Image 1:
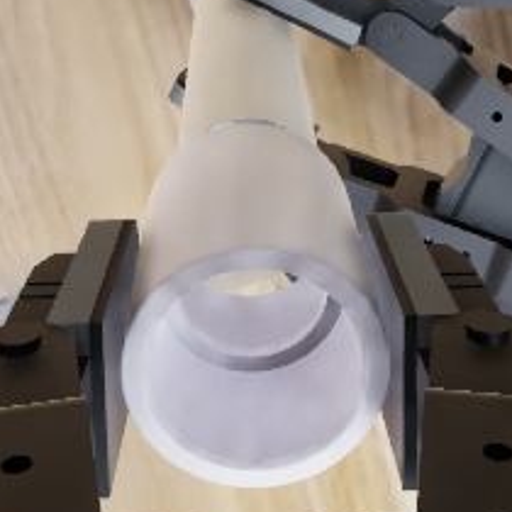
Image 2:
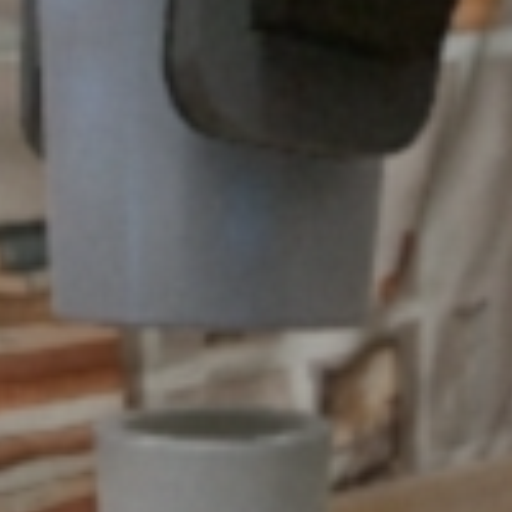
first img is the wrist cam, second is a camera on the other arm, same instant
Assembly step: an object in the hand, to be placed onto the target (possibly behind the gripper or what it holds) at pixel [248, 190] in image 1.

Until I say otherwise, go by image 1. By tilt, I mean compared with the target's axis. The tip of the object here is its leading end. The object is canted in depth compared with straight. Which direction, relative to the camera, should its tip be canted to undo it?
Toward the camera
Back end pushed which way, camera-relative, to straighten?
Away from the camera.
